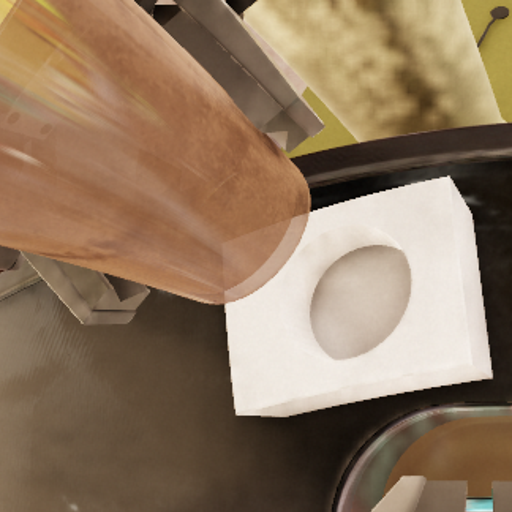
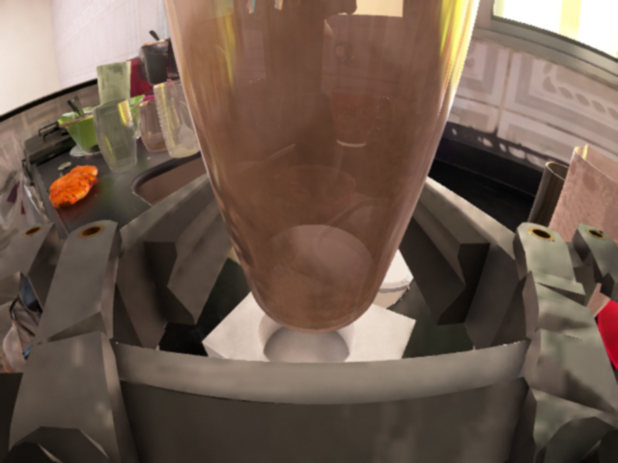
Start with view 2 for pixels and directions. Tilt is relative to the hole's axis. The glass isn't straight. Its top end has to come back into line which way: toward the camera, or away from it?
away
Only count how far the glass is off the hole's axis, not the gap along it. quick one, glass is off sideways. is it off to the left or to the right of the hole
to the right
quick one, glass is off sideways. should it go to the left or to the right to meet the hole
to the left
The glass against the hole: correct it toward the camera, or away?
away
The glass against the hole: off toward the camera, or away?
toward the camera
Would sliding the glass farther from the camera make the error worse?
No
